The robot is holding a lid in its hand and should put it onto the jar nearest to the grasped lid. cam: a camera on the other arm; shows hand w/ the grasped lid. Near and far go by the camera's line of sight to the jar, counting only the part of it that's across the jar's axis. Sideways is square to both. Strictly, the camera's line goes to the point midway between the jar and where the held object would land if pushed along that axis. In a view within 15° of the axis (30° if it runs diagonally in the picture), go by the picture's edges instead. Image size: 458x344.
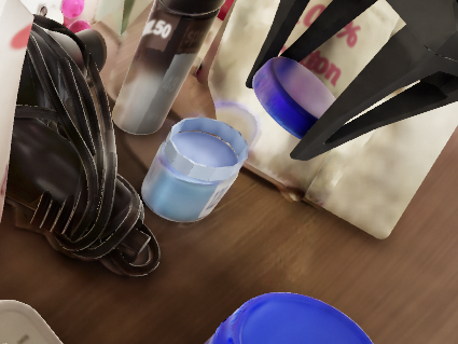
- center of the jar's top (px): (209, 142)
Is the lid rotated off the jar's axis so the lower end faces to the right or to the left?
left
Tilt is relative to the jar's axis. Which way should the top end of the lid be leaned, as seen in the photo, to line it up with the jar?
Left
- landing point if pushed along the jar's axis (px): (253, 157)
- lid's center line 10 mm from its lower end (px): (303, 95)
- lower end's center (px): (287, 109)
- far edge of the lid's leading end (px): (294, 93)
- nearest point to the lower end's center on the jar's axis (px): (238, 93)
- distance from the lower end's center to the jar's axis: 30.3 mm
